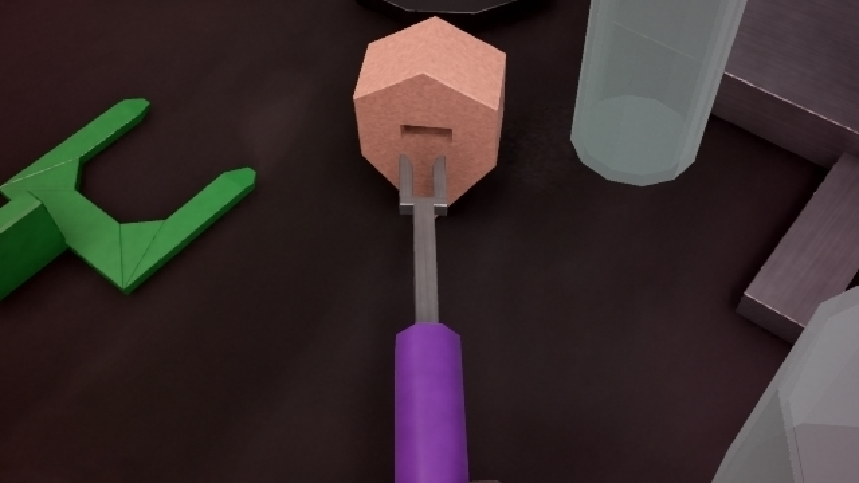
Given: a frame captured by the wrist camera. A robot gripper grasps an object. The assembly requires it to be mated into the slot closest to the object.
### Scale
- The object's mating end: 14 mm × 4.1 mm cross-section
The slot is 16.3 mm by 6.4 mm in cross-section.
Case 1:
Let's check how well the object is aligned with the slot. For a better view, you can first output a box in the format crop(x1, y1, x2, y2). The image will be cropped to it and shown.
crop(320, 70, 560, 310)
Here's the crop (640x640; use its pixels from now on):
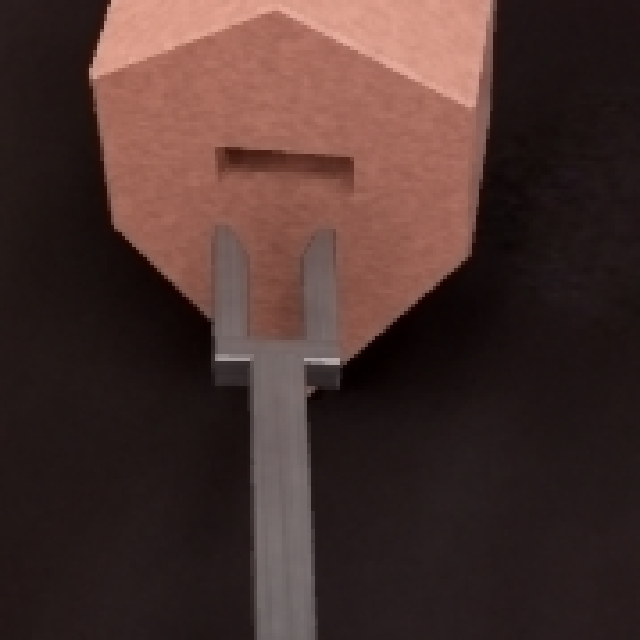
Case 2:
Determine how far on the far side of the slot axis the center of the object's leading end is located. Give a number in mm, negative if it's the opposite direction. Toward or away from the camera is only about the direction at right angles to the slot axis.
4
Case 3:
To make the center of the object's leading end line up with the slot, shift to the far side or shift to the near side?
Near side
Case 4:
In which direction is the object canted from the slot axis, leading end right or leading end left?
Left
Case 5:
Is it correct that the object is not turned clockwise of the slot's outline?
No
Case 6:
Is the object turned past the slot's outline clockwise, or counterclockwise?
clockwise
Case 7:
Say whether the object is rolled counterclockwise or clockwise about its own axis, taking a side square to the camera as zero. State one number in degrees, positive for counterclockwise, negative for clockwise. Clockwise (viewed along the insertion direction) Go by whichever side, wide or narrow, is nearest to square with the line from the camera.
-4.6
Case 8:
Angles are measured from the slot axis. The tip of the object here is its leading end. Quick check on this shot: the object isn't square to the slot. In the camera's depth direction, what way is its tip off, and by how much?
Away from the camera, 7.7°
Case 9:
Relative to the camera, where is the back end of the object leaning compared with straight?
Toward the camera
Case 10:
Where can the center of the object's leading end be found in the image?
[273, 238]
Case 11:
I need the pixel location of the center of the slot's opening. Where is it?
[284, 171]
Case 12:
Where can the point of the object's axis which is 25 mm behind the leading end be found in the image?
[277, 392]
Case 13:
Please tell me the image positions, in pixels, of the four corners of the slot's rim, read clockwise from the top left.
[214, 145], [353, 157], [354, 195], [217, 184]
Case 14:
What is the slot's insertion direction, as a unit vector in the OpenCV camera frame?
[0.15, -0.79, 0.59]
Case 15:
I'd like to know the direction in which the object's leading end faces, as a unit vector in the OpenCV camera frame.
[-0.03, -0.73, 0.68]
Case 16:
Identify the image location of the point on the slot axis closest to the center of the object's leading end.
[275, 217]
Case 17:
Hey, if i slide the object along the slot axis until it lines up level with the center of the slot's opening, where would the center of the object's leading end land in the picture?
[282, 191]
